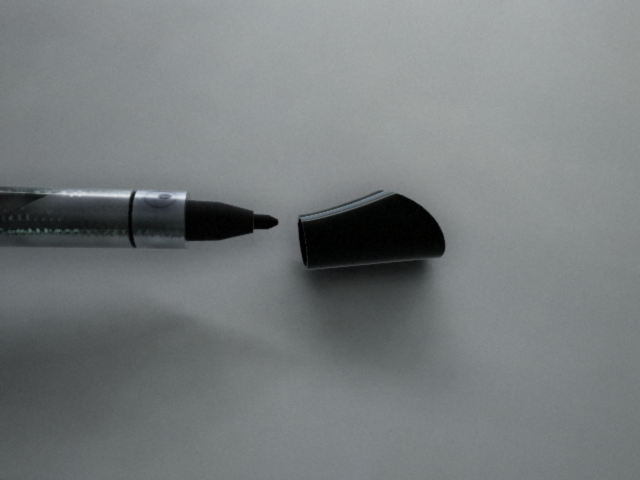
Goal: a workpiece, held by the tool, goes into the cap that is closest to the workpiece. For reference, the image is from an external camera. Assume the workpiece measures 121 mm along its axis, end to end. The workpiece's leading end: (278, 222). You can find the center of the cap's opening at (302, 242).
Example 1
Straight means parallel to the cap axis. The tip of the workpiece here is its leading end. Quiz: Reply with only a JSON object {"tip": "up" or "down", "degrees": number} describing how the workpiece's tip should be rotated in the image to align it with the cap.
{"tip": "up", "degrees": 8}

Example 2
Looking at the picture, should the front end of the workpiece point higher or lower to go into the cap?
higher

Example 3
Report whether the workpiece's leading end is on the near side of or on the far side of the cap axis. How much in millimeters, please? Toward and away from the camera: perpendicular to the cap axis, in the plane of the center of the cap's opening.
Unclear from this view: probably between 9.0 mm to the near side and 1.0 mm to the far side. I'd look again from closer, or from another side.

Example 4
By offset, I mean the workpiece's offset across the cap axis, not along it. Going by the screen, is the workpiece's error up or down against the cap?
The error is up on the screen.

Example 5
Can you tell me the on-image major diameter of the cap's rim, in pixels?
48

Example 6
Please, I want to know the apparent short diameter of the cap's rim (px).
5

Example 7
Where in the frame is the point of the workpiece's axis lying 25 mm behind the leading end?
(183, 220)

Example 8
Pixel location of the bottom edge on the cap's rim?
(305, 266)

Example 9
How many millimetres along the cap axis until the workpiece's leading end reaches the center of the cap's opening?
6.2 mm

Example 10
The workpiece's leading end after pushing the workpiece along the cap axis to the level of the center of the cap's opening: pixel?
(301, 219)

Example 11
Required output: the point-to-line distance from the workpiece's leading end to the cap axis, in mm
7.7
